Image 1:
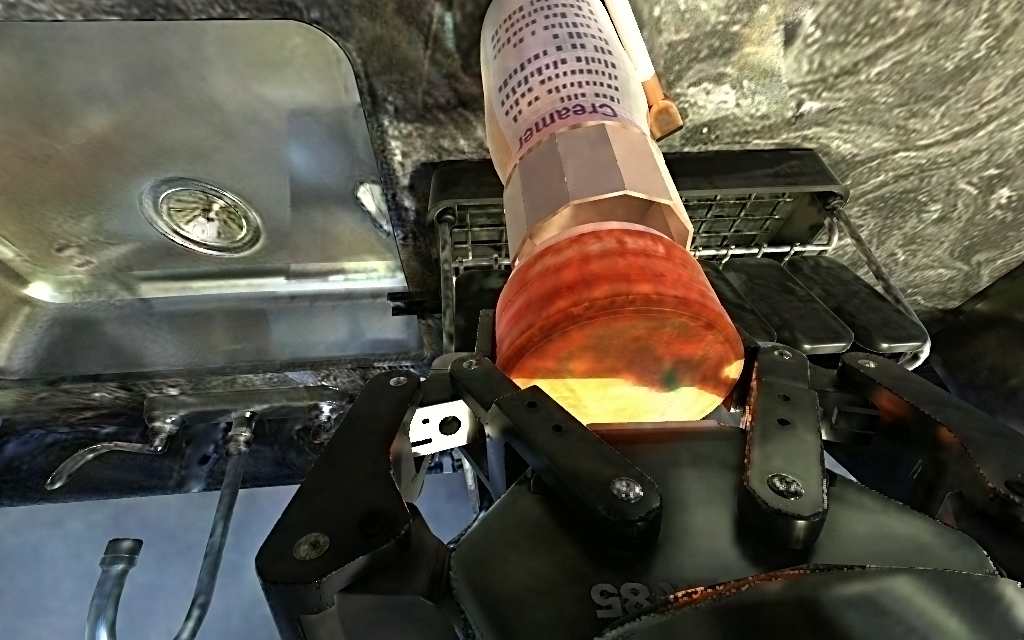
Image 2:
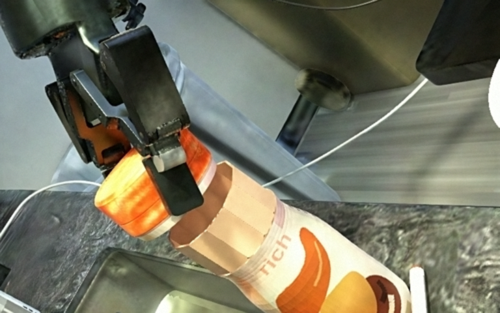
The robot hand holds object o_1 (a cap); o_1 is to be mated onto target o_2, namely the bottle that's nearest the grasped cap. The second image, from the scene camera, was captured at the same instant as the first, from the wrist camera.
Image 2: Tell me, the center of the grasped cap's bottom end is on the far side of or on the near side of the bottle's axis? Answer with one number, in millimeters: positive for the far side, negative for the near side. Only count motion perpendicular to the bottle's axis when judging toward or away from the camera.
2
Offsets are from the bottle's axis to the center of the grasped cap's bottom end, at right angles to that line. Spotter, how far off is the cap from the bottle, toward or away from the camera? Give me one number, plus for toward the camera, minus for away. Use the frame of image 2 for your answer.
-2 mm
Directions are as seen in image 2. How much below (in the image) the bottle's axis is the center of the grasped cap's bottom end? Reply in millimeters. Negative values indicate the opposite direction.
6
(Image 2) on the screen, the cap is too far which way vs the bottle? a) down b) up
a
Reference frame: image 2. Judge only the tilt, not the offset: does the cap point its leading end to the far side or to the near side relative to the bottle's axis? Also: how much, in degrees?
Near side, 5.7 degrees
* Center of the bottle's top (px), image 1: (600, 262)
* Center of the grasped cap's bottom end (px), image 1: (595, 301)
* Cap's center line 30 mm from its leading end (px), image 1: (610, 368)
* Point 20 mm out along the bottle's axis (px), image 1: (612, 307)
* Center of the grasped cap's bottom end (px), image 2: (178, 200)
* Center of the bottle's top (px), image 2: (200, 203)
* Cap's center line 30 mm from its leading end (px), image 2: (144, 168)
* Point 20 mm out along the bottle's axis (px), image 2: (176, 186)
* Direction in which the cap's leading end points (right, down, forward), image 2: [0.68, 0.67, 0.29]
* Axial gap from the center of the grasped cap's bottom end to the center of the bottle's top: 13 mm
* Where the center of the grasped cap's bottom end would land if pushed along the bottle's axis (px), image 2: (194, 210)
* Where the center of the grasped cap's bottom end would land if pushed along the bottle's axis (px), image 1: (589, 272)
